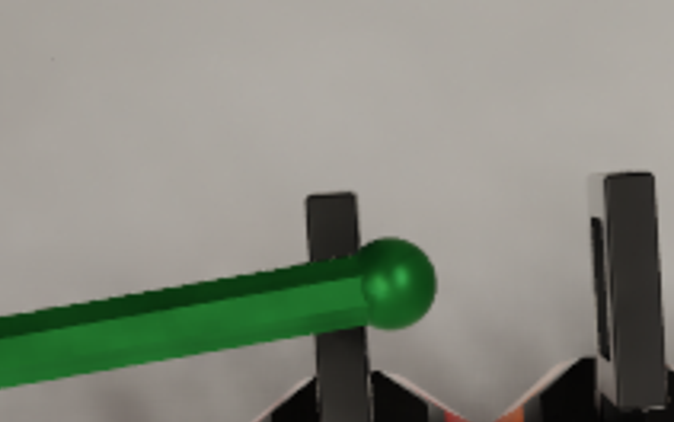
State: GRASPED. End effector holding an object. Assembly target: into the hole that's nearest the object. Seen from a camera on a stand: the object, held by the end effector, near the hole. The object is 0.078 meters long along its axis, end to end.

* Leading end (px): [436, 276]
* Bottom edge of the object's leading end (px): [443, 318]
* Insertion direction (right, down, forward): [1.00, -0.07, -0.01]
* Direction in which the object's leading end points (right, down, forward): [0.98, -0.17, 0.07]
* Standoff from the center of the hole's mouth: 10.0 mm
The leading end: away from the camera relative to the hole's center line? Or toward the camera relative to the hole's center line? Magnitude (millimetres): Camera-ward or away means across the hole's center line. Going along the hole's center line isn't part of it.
Hard to tell from this view: probably between 12.0 mm toward and 1.0 mm toward. I'd look again from closer, or from another side.
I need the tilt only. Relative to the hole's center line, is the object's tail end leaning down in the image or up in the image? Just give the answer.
Down
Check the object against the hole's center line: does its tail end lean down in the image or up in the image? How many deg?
Down, 6°
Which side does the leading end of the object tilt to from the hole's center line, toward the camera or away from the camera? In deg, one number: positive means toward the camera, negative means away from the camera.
-5
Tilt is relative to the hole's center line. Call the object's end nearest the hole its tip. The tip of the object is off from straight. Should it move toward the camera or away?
toward
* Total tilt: 8°
